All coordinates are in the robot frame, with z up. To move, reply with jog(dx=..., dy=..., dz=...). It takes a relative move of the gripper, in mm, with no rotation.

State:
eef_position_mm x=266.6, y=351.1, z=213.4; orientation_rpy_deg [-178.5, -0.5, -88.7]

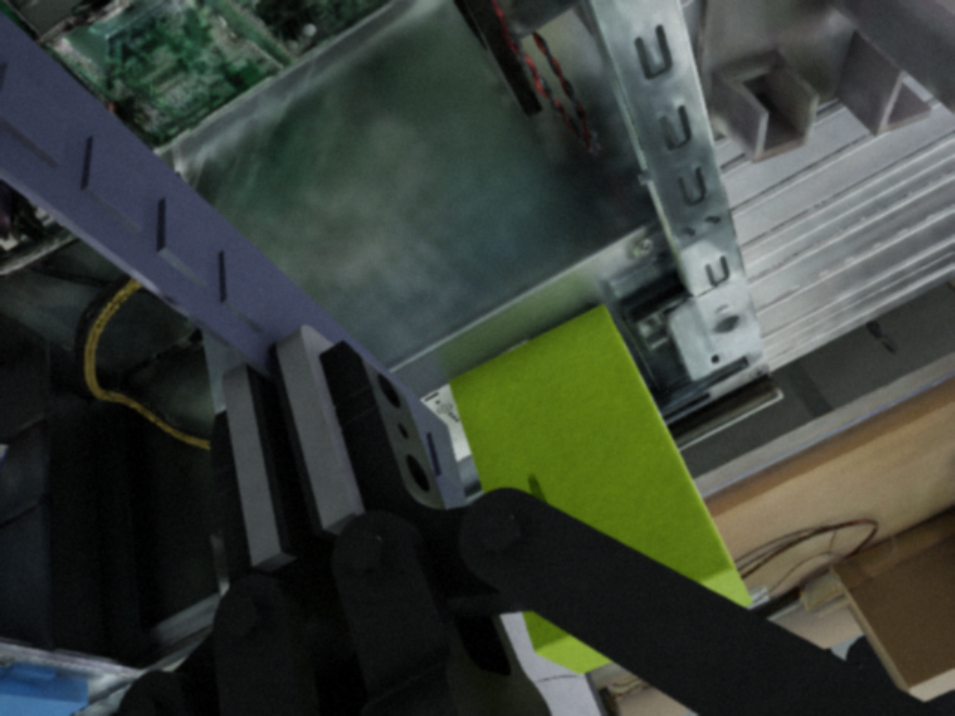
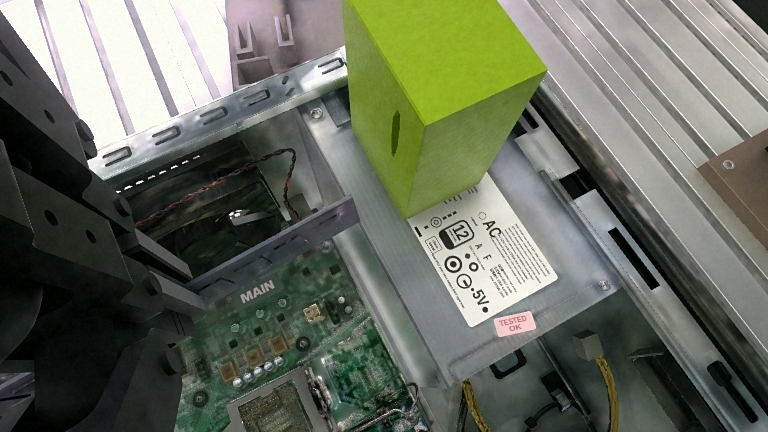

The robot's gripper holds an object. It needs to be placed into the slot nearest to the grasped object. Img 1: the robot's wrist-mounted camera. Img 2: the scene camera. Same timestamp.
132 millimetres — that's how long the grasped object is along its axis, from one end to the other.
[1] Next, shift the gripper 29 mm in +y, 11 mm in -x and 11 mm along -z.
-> jog(dx=-11.0, dy=29.0, dz=-11.0)
